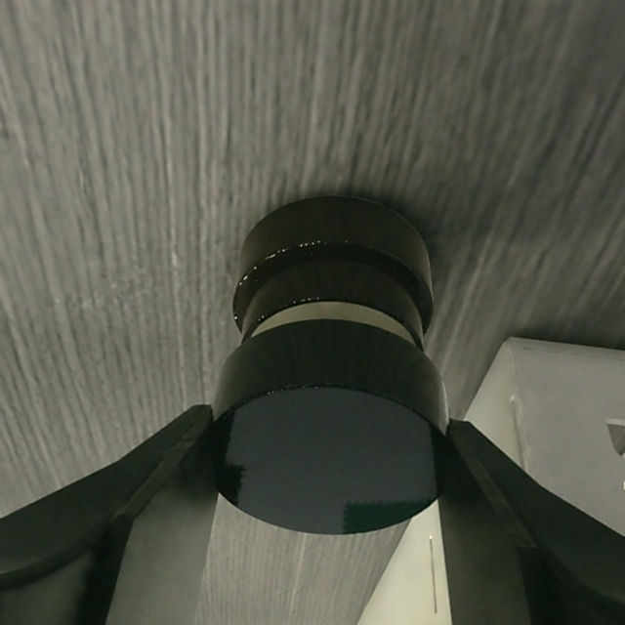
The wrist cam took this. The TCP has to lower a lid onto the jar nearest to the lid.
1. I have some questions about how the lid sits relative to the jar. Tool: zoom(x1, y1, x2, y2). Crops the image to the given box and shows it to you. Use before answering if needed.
zoom(210, 260, 570, 620)
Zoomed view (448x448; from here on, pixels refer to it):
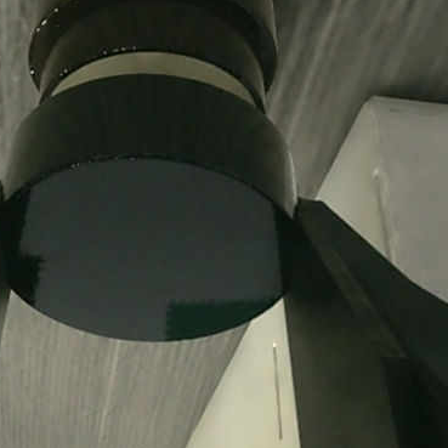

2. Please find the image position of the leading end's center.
[149, 177]

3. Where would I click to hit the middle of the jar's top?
[151, 125]

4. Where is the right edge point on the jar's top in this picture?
[267, 128]

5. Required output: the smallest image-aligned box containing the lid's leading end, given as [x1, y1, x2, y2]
[7, 72, 293, 262]

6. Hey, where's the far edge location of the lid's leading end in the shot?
[146, 262]

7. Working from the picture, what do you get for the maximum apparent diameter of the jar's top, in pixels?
231 px

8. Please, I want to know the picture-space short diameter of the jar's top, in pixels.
144 px

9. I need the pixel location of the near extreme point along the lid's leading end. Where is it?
[151, 72]

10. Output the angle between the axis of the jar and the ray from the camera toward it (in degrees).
51°

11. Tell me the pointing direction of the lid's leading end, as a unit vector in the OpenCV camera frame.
[0.05, -0.67, 0.74]

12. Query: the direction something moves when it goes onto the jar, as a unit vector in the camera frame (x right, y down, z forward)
[0.03, -0.74, 0.67]

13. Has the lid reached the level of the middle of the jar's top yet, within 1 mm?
No

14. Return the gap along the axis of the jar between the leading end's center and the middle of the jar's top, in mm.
16.1 mm

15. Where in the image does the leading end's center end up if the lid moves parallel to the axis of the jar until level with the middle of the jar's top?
[150, 99]

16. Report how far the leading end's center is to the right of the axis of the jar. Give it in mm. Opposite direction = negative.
-0.2

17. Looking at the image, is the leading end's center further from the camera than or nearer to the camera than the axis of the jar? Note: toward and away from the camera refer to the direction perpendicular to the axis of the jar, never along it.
Nearer

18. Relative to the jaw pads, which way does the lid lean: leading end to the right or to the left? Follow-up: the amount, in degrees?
0°

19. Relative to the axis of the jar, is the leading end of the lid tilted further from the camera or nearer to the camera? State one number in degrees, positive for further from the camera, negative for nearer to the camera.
+5

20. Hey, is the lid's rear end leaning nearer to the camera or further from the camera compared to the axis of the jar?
Nearer
